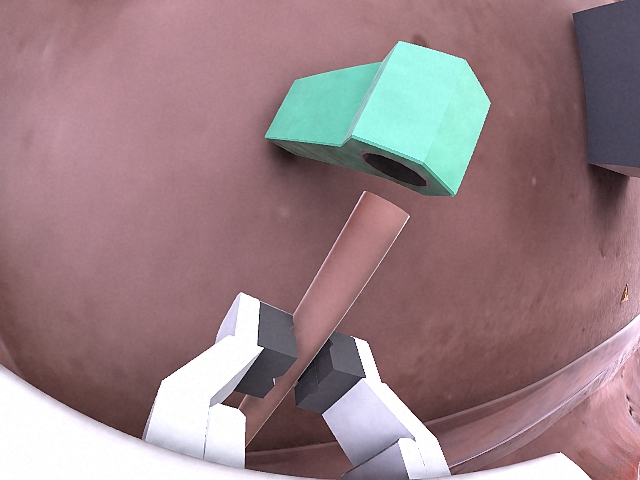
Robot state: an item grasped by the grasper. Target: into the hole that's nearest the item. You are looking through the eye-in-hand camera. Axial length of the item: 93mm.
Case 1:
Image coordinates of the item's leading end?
[386, 203]
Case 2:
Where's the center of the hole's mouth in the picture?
[393, 170]
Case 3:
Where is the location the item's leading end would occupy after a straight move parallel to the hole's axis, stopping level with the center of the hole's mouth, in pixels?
[402, 171]
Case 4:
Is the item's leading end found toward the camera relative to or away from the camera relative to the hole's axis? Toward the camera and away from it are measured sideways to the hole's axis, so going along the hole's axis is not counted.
toward
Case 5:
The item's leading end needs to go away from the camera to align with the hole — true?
yes
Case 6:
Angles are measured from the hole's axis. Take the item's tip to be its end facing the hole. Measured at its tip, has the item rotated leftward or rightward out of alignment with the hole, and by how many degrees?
Rightward, 3.4°
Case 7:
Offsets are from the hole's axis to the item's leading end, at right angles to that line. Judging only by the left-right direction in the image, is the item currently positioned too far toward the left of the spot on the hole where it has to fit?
No
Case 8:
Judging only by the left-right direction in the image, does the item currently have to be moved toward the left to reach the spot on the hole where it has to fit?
Yes
